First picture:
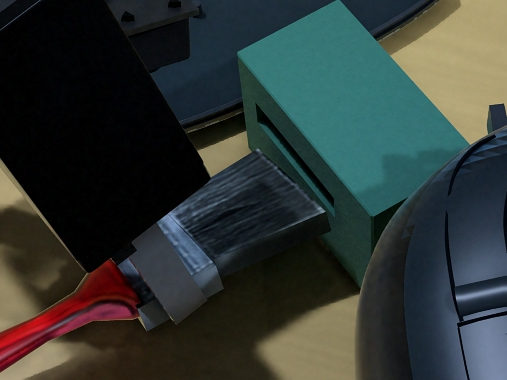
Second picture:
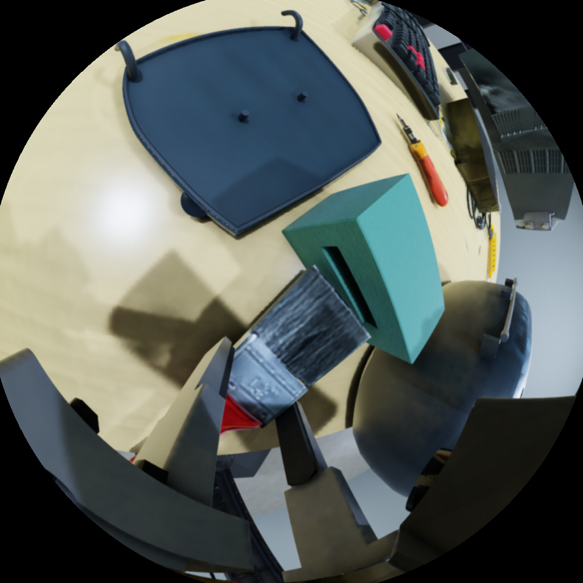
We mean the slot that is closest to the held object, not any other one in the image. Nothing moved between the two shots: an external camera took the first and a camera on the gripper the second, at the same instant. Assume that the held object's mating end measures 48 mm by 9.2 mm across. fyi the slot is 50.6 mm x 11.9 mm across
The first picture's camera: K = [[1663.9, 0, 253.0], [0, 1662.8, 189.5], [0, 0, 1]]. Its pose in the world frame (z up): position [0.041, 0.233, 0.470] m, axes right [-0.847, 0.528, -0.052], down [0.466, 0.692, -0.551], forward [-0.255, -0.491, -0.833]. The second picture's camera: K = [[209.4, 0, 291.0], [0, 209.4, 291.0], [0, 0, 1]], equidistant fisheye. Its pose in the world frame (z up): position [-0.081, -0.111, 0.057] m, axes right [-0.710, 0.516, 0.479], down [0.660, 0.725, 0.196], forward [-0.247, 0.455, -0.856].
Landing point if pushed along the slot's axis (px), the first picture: (304, 182)
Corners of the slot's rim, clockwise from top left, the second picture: (319, 246), (337, 246), (378, 329), (362, 323)
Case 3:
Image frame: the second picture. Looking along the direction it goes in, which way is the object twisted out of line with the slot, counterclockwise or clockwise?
It's twisted 18° counterclockwise out of line.
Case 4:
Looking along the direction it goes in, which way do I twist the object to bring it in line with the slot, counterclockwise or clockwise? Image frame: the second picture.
Twist it 18° clockwise.
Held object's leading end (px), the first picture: (294, 188)
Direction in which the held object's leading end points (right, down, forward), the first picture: [0.85, -0.48, 0.24]
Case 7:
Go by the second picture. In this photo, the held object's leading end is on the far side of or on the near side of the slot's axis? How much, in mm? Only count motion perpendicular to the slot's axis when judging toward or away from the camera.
Far side, 9.7 mm
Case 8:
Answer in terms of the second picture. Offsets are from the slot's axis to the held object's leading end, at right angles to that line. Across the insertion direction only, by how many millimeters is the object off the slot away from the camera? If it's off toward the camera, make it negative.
+9.7 mm
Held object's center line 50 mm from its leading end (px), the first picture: (172, 257)
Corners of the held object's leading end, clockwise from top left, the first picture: (258, 147), (326, 211), (332, 230), (264, 166)
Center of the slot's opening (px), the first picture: (294, 158)
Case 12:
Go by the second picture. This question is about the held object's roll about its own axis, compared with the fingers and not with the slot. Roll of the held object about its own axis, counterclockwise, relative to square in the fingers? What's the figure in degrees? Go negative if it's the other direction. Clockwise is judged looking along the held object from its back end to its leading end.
4
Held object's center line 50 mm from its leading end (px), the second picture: (267, 374)
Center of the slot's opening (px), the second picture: (353, 291)
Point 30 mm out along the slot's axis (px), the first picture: (221, 198)
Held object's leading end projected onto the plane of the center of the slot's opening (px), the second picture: (346, 297)
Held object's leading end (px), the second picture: (341, 302)
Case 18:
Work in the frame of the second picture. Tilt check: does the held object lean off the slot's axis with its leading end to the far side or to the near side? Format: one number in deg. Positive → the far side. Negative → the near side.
-1
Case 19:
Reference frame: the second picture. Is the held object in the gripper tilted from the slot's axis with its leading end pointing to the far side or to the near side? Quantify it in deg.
Near side, 1°
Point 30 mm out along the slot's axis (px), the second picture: (308, 338)
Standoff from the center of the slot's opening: 4.1 mm
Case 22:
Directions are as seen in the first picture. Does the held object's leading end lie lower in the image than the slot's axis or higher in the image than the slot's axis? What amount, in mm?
Lower, 9.0 mm
